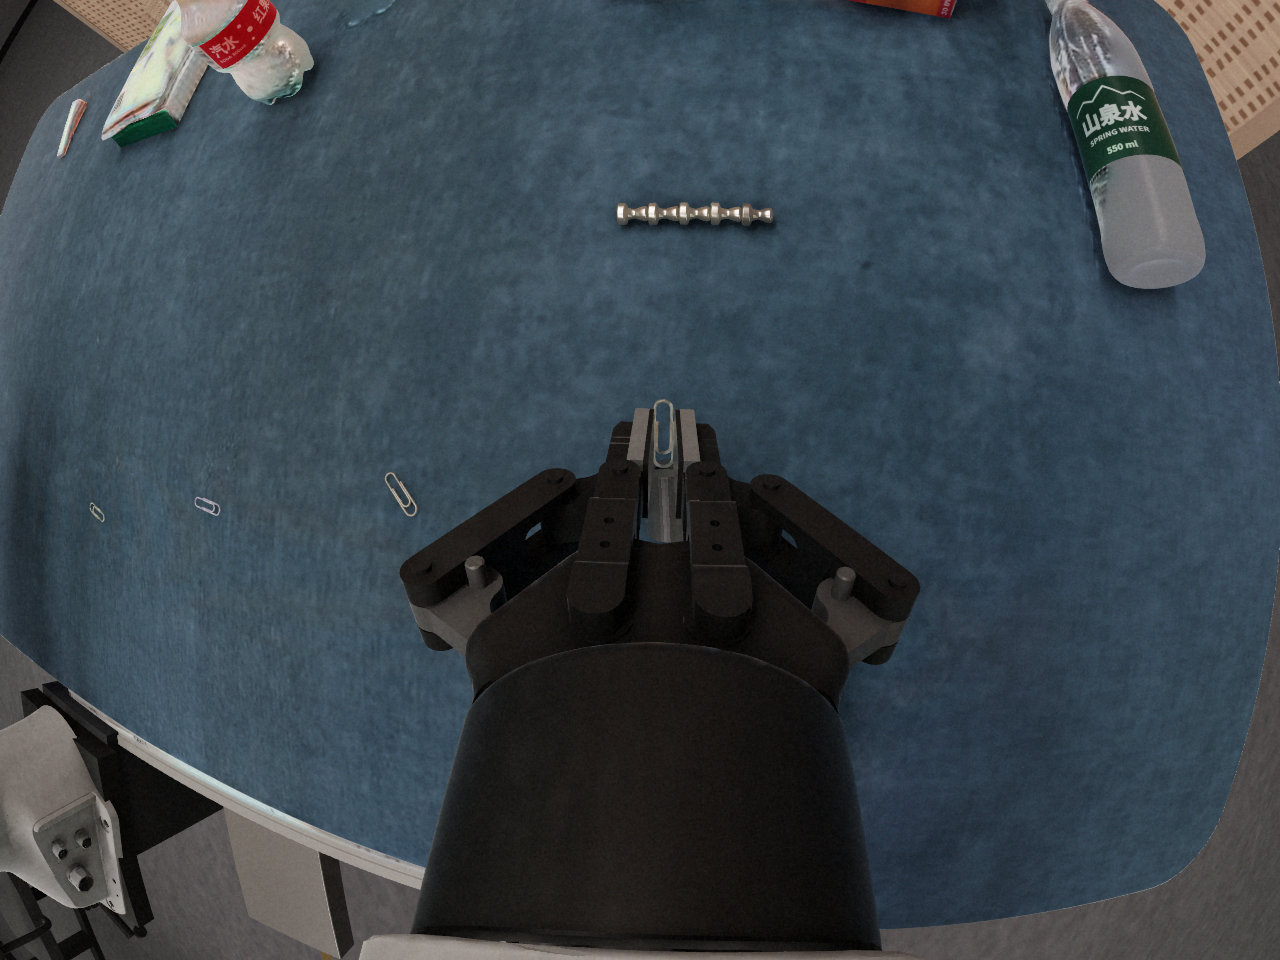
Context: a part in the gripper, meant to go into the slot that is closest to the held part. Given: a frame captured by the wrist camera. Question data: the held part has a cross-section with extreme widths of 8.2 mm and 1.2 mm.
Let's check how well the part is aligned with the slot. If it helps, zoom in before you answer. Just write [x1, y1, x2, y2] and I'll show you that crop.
[600, 380, 700, 480]
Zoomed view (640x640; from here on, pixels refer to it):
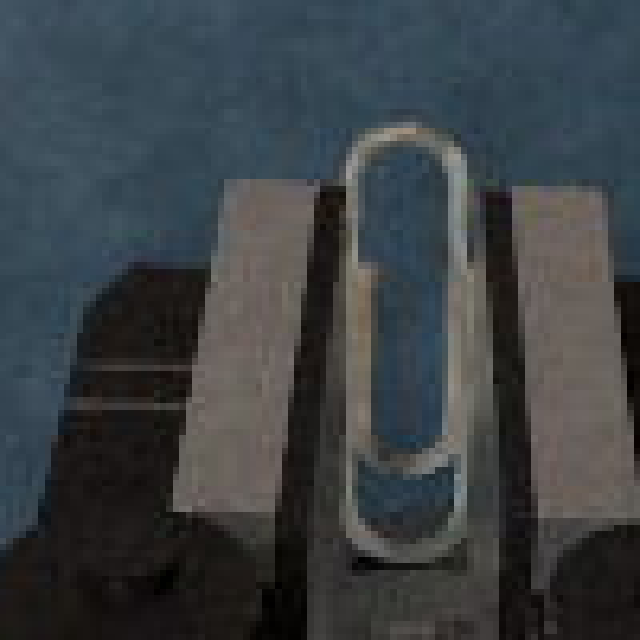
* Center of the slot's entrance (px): (431, 562)
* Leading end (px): (403, 560)
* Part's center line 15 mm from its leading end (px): (409, 338)
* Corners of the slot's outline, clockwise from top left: (352, 555), (512, 552), (510, 568), (349, 571)
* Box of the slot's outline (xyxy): [349, 552, 512, 571]
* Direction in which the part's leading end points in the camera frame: [0.00, 0.83, 0.56]
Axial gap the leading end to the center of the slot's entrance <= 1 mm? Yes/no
Yes
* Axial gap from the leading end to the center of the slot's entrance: 1 mm
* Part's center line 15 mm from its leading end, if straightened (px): (390, 318)
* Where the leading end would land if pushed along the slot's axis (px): (404, 572)
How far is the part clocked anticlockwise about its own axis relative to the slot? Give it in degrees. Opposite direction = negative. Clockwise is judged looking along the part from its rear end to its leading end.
+2
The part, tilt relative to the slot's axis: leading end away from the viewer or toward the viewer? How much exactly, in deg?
11° away
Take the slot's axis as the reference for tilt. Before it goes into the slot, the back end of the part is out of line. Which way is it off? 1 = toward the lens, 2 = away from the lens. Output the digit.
1
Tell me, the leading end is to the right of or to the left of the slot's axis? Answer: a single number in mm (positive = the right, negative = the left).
-2
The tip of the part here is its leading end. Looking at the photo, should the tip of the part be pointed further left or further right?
It should be pointed further right.
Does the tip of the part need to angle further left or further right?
Further right
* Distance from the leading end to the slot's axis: 2 mm
